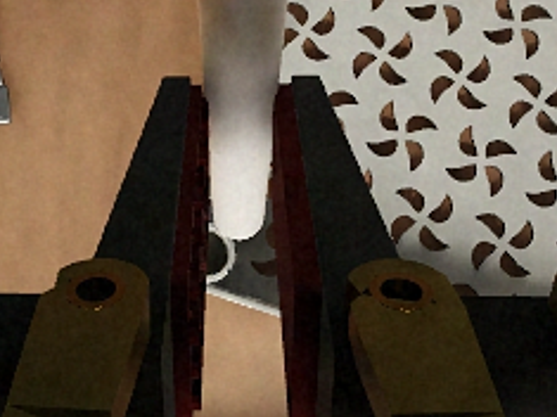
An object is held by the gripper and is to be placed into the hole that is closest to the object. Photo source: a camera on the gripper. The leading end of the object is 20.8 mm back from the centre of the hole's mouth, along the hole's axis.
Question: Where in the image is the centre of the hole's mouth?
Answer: [205, 251]

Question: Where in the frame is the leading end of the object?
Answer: [238, 215]

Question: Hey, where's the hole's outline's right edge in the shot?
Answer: [228, 251]

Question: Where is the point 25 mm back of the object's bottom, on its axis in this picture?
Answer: [239, 181]

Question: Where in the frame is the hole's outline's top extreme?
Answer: [205, 227]

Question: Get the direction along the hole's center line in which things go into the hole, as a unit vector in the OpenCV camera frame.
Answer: [0.00, 0.18, 0.98]

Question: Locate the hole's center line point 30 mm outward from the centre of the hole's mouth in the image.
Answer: [210, 245]

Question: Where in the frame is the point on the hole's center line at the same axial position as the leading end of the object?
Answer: [208, 247]

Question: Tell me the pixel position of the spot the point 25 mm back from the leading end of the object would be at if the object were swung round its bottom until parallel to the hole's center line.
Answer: [247, 204]

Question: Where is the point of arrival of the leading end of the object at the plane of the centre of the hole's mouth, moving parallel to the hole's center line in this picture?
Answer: [232, 222]

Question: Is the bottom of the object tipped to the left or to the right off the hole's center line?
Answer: right

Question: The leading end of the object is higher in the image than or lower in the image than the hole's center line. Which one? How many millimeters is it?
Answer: 8 mm higher

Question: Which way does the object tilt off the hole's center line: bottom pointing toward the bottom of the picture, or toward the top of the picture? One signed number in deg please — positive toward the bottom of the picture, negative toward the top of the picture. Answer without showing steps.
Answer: 12

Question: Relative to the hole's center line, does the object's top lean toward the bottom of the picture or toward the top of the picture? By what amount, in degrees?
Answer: 12° up
